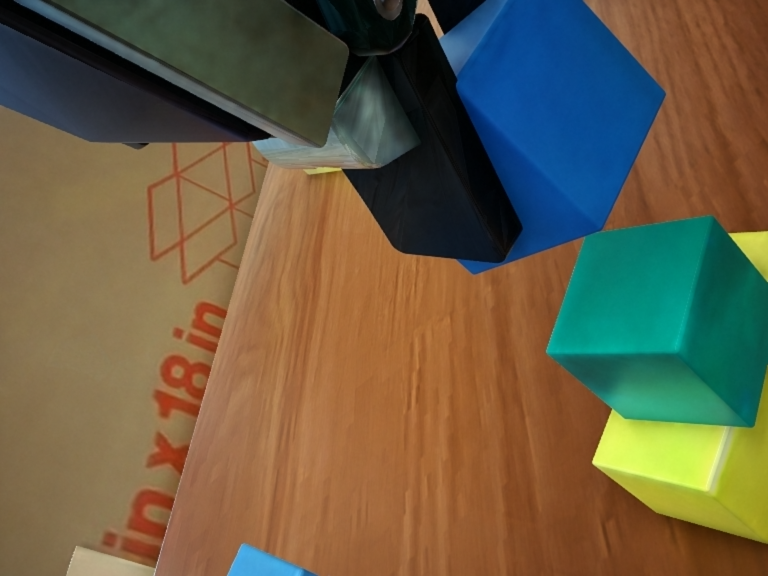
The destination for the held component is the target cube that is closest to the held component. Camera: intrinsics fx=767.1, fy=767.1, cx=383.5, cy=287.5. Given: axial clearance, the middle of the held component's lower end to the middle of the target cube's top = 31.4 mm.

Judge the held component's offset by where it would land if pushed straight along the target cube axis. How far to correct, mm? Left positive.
4.2 mm
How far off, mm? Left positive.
-4.2 mm
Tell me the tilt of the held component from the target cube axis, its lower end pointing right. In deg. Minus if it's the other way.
1
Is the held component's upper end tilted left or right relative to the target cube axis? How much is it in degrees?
left, 1 deg
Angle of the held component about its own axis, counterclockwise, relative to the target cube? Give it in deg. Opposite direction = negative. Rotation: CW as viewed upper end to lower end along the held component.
1
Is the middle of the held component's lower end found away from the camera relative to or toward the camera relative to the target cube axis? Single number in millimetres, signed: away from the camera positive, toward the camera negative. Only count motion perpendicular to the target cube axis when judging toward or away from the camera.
-8.2
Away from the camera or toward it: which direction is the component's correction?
Away from the camera.
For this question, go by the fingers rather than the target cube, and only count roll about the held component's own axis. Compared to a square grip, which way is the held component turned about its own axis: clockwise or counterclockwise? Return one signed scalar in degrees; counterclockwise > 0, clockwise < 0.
1
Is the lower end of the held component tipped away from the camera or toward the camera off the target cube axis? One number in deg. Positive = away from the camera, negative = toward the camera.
-14
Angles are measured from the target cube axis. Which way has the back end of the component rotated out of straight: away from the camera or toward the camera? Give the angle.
Away from the camera, 14°
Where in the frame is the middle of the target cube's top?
(625, 285)
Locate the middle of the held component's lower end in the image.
(566, 189)
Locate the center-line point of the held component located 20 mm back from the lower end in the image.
(478, 104)
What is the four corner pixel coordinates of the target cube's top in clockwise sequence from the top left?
(584, 232), (714, 212), (677, 353), (543, 353)
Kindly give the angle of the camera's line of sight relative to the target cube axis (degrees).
47 deg
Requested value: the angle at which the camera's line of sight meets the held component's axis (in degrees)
68 deg
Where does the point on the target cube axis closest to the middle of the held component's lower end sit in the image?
(527, 187)
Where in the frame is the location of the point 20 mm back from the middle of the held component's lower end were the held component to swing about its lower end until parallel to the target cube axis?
(488, 109)
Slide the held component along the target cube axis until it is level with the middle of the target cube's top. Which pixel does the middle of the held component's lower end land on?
(664, 292)
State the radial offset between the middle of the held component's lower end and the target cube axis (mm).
9.2 mm
